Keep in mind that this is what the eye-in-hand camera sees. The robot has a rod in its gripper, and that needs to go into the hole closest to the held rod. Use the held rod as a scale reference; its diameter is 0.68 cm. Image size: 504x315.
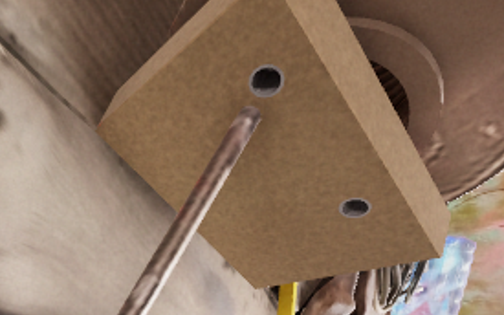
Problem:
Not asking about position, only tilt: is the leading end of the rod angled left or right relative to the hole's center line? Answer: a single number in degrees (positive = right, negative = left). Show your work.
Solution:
Leading end at [249, 115]
50 mm back along its center line: [171, 247]
If it were straight, that would be at [194, 250]
The difference has a component of 22.4 px left
At about 3.75 px/mm, that's 22.4 / 3.75 = 6.0 mm
Its tail end leans asin(6.0 / 50) = 7° that way, so its leading end points right
=> 7
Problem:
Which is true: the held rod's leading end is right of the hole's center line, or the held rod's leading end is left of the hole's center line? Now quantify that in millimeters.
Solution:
0.6 mm left
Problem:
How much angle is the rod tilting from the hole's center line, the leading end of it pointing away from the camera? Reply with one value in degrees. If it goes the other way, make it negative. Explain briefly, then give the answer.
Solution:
If it were straight, the rod would be seen about 39° from end-on
It's seen about 43° from end-on
Its tail end leans 43 - 39 = 4° farther from the camera, so its leading end points closer to the camera
=> -4
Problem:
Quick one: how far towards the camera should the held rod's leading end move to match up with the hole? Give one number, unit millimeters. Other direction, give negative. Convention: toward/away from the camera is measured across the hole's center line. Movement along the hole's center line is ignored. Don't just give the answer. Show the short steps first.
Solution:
Leading end at [249, 115], hole at [266, 81]
Gap along the axis ≈ 10.3 mm
Pushed straight in, it lands at [259, 91]
Its miss has a component of 11.6 px farther from the camera
Scale that way ≈ 3.37 px/mm
Offset = 11.6 / 3.37 = 3.4 mm
=> 3.4
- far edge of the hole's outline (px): [260, 94]
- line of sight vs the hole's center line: 36 deg
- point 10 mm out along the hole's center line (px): [256, 105]
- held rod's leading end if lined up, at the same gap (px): [256, 106]
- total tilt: 8 deg
